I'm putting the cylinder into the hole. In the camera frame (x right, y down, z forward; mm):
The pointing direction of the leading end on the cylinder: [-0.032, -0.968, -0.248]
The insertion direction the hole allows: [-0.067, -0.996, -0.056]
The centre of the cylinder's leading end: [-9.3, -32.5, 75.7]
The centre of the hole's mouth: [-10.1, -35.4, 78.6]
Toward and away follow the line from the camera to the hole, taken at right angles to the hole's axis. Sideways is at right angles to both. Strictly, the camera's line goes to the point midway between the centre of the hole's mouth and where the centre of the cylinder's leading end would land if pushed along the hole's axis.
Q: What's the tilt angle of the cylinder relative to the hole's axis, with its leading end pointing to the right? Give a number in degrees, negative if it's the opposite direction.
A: 1
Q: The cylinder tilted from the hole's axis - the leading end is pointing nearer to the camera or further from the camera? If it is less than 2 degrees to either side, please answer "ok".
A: Nearer
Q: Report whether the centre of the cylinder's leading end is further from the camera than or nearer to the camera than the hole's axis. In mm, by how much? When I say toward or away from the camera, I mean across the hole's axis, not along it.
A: 3.1 mm nearer
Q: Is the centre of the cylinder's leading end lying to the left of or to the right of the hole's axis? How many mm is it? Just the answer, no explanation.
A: 0.2 mm right
